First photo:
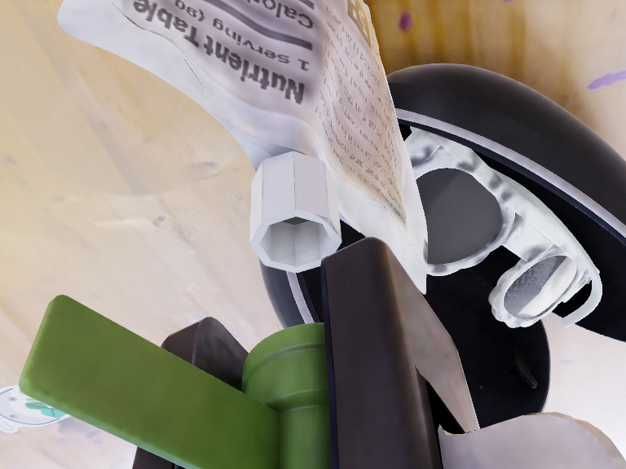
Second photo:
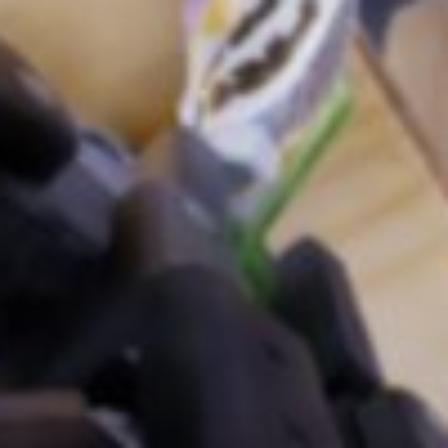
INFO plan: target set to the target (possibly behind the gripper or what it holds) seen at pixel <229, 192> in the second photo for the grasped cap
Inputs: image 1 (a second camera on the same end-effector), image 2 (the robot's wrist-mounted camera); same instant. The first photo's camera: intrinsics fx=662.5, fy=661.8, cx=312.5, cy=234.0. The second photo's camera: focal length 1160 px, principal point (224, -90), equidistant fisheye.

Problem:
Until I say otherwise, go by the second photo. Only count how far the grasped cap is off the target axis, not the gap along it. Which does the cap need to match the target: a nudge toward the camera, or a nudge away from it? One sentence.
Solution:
It needs a nudge toward the camera.

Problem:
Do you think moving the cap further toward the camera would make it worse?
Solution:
No

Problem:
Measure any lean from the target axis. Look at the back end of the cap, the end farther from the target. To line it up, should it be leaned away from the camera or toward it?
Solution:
Away

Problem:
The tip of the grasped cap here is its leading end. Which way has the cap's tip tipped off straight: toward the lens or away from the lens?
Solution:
Away from the lens, by 4°.
